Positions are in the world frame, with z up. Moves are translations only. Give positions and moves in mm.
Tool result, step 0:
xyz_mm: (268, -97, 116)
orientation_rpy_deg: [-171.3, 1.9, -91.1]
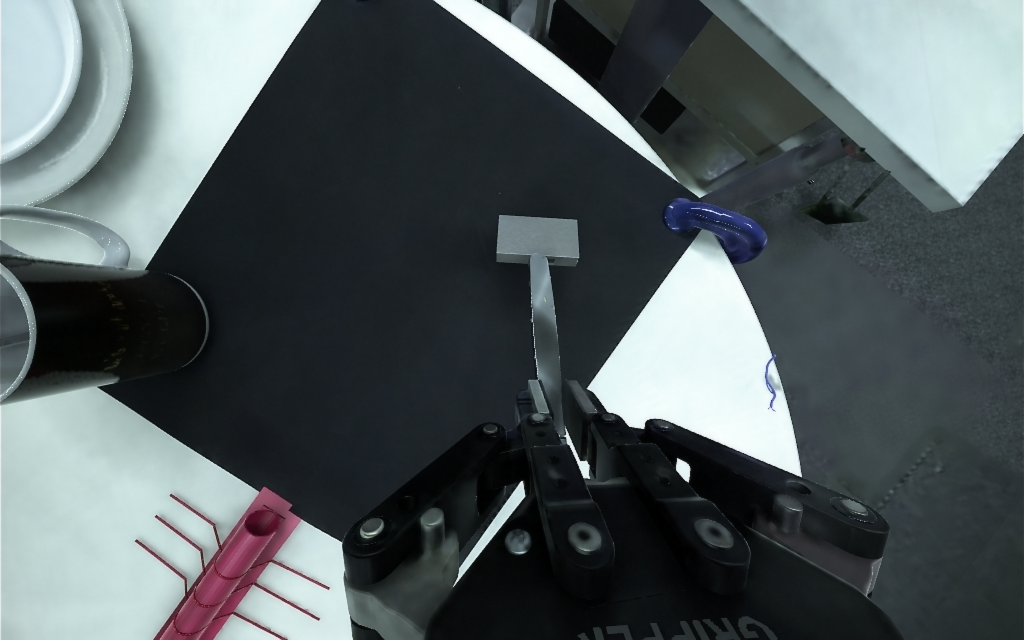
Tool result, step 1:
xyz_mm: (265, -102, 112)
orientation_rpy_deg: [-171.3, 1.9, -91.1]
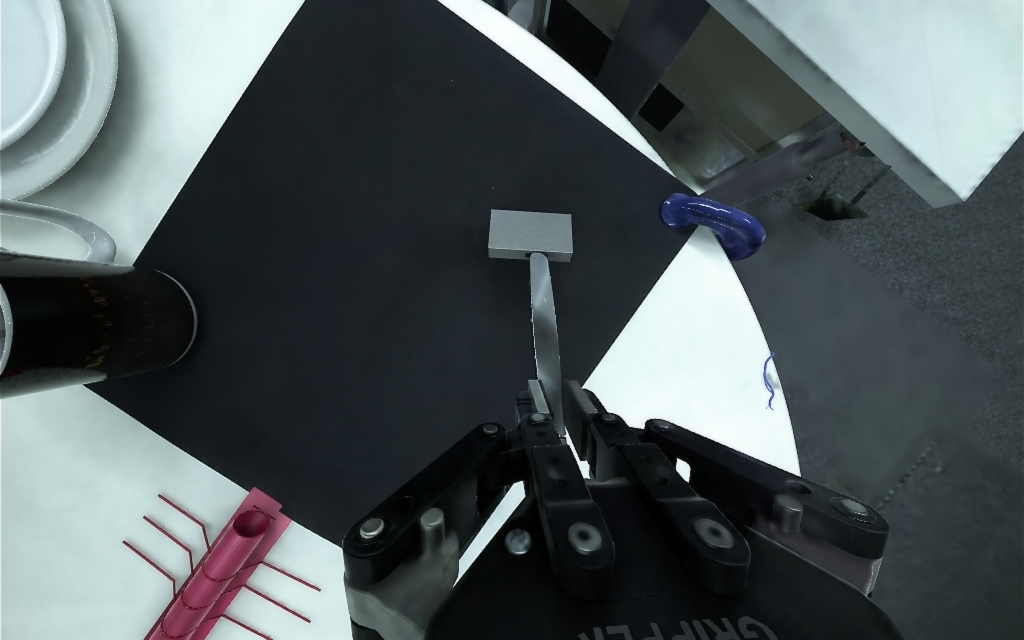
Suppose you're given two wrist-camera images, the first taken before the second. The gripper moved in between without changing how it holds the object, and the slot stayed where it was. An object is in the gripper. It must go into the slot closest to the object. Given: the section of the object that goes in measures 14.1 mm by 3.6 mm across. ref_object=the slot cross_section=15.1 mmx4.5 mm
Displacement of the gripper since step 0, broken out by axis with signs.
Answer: (-3, -5, -4)
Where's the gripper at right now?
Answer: (265, -102, 112)
